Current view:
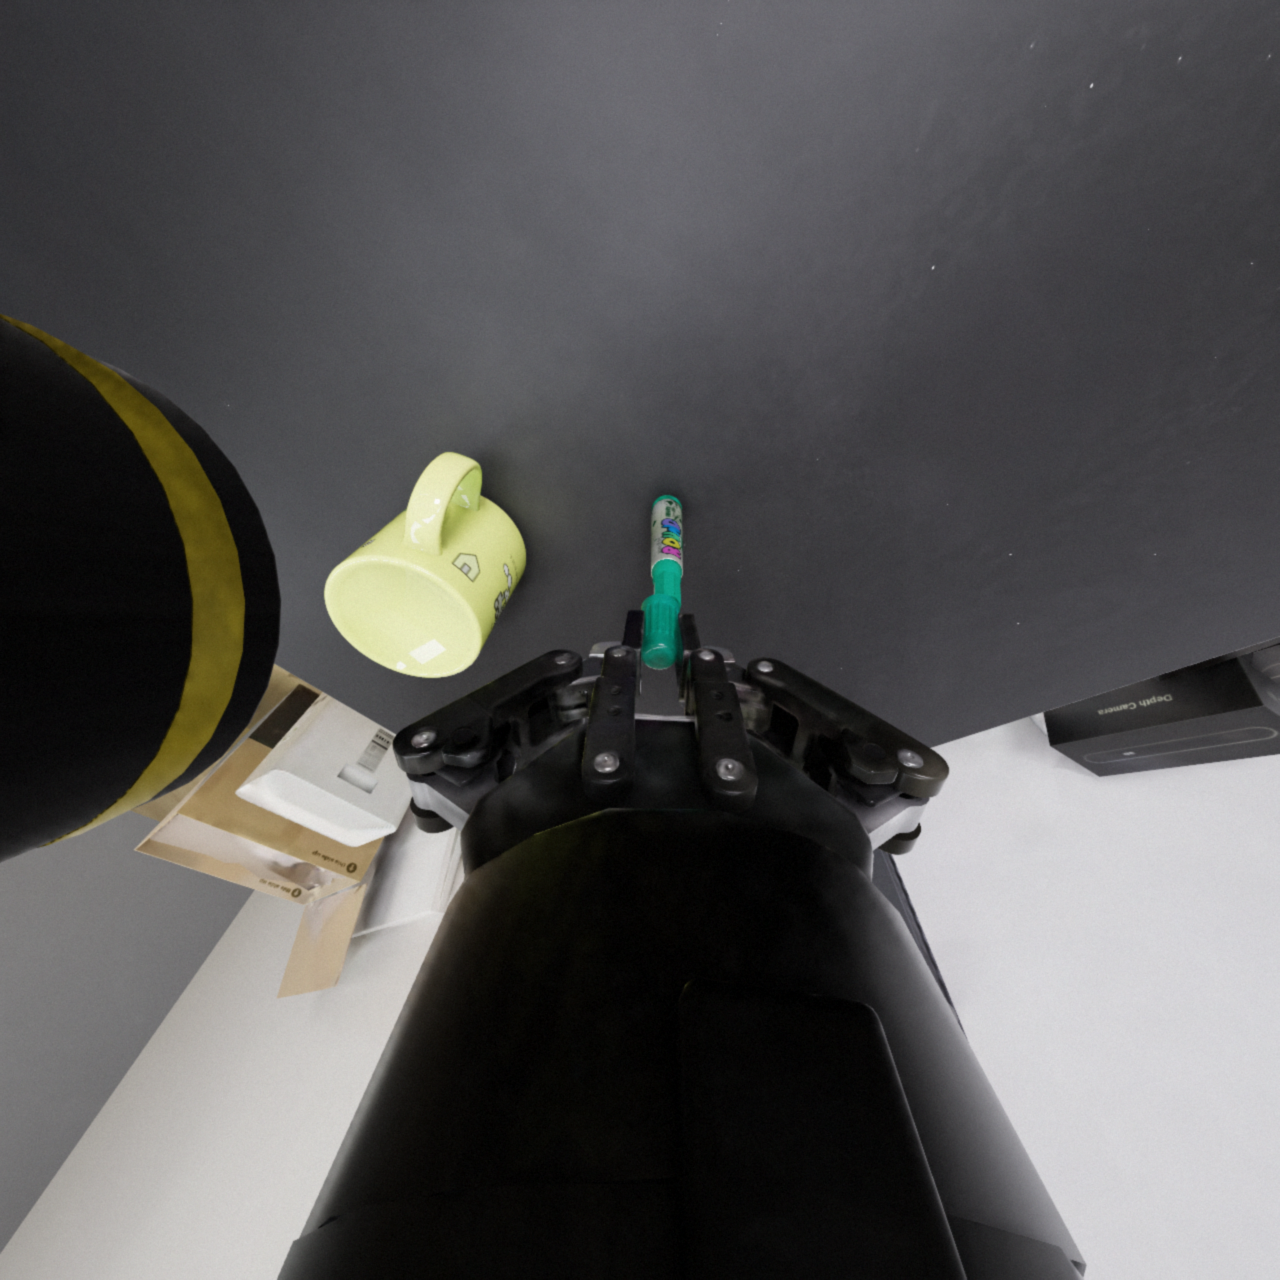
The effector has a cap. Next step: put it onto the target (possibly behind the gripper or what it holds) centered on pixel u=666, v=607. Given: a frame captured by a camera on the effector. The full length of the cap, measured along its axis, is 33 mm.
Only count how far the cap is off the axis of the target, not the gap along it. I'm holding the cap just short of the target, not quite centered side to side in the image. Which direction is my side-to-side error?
Leftward.

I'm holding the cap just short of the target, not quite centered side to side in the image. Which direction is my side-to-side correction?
Rightward.

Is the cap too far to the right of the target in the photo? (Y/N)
N

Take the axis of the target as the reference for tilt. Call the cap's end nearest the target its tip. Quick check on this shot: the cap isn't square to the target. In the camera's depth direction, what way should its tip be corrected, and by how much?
Away from the camera, 2°

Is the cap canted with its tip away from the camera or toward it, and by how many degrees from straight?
Tip toward the camera, 2°

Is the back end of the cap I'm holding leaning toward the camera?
No.
